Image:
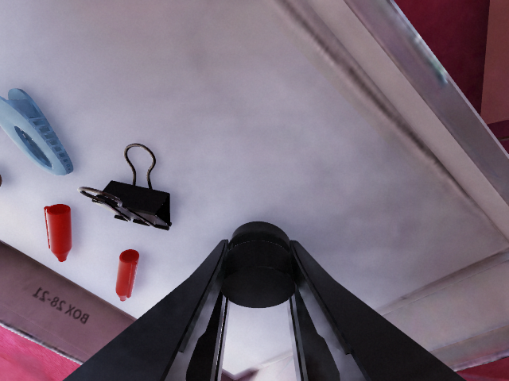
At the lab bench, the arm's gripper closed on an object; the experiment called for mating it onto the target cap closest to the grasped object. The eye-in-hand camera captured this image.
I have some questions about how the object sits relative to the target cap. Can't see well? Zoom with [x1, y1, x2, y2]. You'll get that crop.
[210, 160, 330, 280]
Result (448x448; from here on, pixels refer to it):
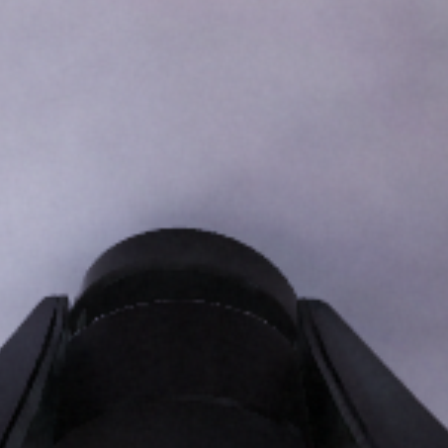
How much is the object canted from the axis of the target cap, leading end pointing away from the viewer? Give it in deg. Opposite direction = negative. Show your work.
If it were straight, the object would be seen about 46° from end-on
It's seen about 54° from end-on
Its tail end leans 54 - 46 = 8° away from the viewer, so its leading end points toward the viewer
So: -8
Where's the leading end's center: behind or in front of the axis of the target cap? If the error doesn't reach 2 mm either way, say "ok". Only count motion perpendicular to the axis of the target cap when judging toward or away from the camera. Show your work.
Leading end at (178, 383), target cap at (182, 359)
Gap along the axis ≈ 3.9 mm
Pushed straight on, it lands at (182, 361)
Its miss has a component of 1.8 px away from the viewer
Scale that way ≈ 5.81 px/mm
Offset = 1.8 / 5.81 = 0.3 mm
So: ok
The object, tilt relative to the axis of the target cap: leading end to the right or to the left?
left
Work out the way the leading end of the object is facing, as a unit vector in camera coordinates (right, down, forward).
[0.00, -0.56, 0.83]
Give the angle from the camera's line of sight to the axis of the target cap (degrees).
44°
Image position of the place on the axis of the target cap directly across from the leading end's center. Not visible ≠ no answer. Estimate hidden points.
(178, 382)
